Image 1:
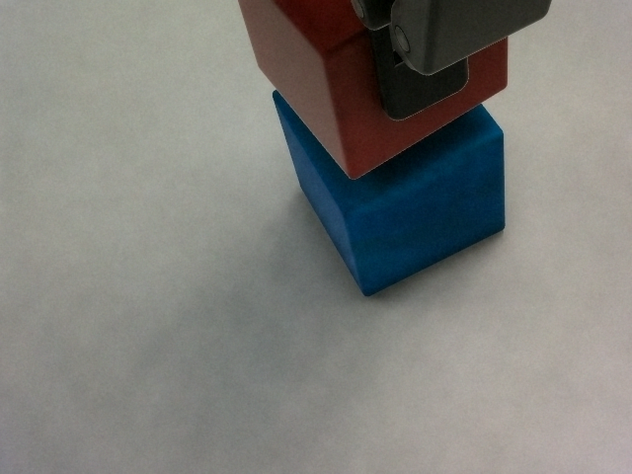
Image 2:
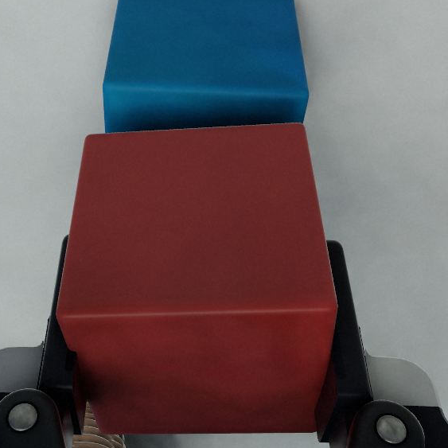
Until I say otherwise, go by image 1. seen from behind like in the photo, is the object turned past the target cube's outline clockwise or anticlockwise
anticlockwise
